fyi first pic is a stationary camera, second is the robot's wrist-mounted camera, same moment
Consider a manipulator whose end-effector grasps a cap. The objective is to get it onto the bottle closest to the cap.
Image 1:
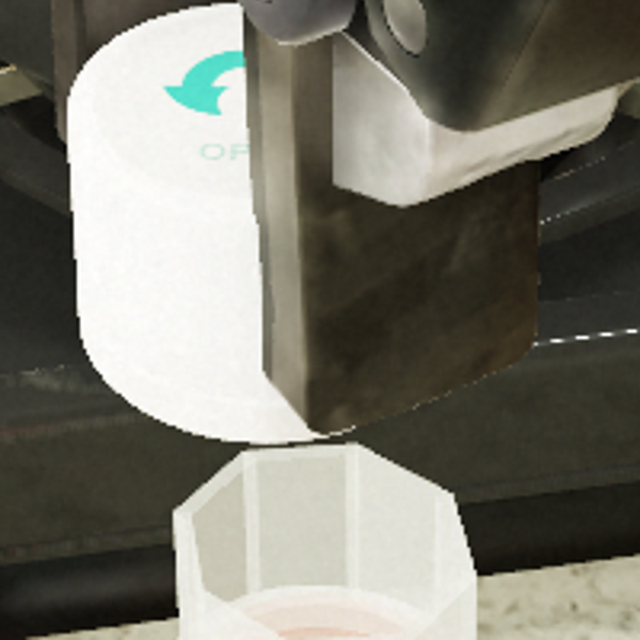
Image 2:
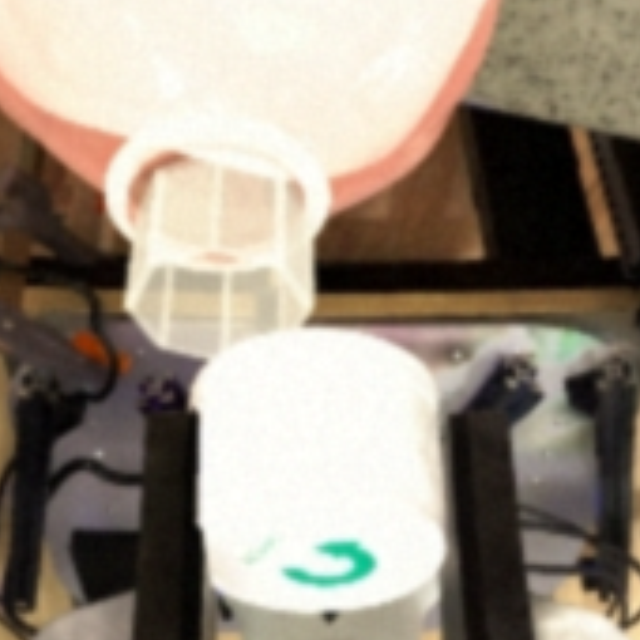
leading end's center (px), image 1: (258, 319)
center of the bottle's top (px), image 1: (321, 543)
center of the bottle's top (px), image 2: (219, 307)
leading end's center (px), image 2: (314, 402)
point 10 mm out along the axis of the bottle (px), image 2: (216, 367)
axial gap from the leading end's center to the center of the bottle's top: 14.4 mm
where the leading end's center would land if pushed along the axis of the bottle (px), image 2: (312, 314)
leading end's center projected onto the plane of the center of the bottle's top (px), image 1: (262, 445)
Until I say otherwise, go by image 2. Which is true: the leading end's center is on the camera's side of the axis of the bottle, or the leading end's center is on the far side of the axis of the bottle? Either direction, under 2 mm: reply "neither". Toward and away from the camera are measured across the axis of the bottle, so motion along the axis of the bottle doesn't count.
neither
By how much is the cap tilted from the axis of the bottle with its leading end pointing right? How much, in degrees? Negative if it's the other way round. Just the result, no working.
0
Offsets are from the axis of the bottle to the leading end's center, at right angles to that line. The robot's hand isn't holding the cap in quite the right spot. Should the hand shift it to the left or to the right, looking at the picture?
It should shift it to the left.
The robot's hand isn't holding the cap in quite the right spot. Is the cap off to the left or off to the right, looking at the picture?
It's off to the right.
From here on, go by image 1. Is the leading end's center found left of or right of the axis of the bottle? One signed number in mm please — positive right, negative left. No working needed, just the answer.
-4.8
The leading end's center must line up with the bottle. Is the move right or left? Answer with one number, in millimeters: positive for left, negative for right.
-4.8
